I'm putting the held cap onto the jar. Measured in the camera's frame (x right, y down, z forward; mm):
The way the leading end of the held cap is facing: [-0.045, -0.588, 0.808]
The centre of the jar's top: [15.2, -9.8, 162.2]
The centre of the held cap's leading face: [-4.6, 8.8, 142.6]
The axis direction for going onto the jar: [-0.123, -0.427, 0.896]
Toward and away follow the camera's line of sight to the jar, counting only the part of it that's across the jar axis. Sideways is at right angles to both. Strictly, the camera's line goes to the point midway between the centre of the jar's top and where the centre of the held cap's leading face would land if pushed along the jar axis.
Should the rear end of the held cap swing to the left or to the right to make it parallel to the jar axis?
right

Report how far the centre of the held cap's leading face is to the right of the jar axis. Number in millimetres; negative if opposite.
-24.3

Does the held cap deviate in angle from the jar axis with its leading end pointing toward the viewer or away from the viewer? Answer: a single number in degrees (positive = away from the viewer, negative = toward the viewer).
-8.7

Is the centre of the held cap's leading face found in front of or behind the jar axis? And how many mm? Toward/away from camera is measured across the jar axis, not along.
behind, 0.5 mm
